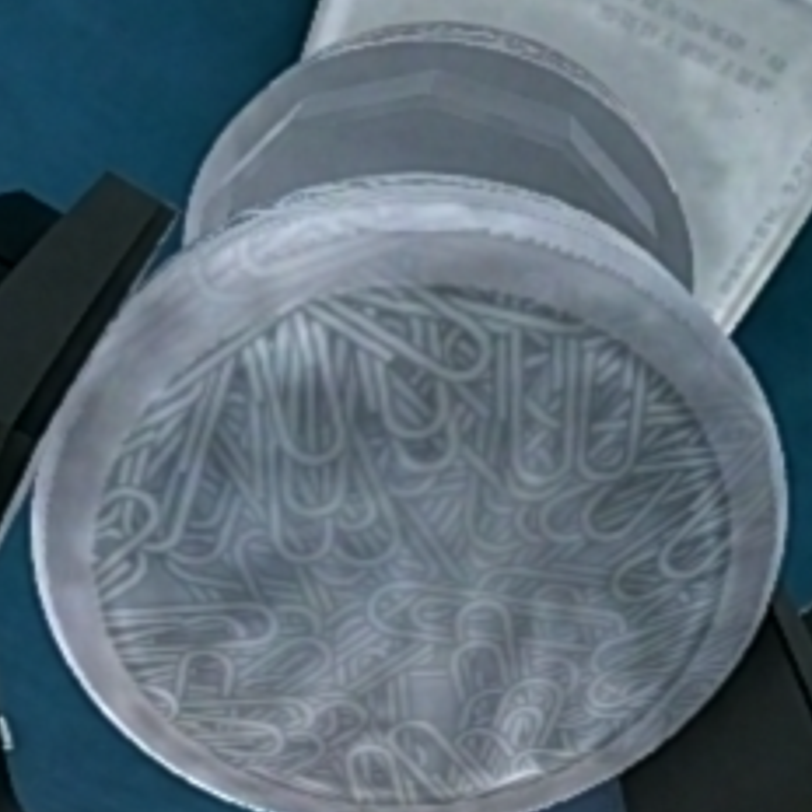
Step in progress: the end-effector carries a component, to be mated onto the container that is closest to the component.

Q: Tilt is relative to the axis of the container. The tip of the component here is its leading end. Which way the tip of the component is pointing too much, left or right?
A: It points too much to the left.
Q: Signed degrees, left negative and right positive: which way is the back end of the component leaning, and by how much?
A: +9°
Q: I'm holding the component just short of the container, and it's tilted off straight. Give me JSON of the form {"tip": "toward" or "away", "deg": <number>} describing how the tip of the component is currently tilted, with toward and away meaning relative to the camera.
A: {"tip": "away", "deg": 13}
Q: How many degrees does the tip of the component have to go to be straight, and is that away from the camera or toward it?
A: 13°, toward the camera
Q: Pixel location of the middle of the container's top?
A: [422, 330]
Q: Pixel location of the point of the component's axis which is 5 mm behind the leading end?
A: [413, 560]
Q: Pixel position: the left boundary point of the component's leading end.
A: [58, 480]
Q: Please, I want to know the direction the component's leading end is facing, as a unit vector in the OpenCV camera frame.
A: [-0.11, -0.50, 0.86]
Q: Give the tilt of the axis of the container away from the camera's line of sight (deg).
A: 34
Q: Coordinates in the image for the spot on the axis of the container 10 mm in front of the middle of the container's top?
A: [410, 382]
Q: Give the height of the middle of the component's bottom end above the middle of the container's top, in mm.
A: 31
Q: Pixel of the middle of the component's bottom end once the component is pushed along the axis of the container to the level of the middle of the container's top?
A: [449, 332]
